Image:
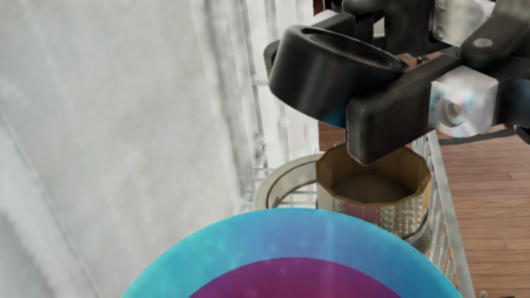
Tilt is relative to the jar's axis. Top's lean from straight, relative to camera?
11.6° away from the camera.
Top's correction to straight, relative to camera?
11.6° toward the camera.
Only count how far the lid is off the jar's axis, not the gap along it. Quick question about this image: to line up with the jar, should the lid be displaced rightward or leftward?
It should be displaced rightward.
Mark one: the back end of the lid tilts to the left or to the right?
right
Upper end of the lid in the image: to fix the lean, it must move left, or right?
left
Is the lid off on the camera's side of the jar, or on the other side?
the other side
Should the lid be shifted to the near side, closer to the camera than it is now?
Yes
